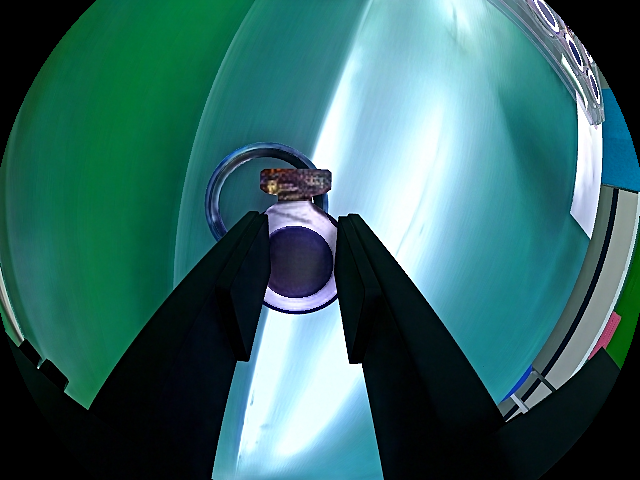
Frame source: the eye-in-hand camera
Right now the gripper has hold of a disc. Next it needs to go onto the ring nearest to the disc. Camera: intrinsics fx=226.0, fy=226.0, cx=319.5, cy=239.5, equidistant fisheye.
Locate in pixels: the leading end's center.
(295, 243)
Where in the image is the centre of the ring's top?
(263, 207)
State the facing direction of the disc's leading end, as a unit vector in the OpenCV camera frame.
[-0.05, -0.24, 0.97]
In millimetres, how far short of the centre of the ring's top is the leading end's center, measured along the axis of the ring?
Can't tell exactly when looking along the axis: probably 0 to 10 mm. A side view would help.
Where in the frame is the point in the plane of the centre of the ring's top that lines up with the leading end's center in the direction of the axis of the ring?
(294, 240)
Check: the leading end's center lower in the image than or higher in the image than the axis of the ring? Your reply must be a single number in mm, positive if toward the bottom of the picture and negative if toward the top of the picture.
13
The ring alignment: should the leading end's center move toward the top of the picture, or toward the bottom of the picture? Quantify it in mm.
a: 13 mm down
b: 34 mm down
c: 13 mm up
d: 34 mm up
c
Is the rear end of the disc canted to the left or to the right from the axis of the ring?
Left
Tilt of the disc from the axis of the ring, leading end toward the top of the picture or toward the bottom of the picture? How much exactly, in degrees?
2° down
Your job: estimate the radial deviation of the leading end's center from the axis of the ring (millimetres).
18
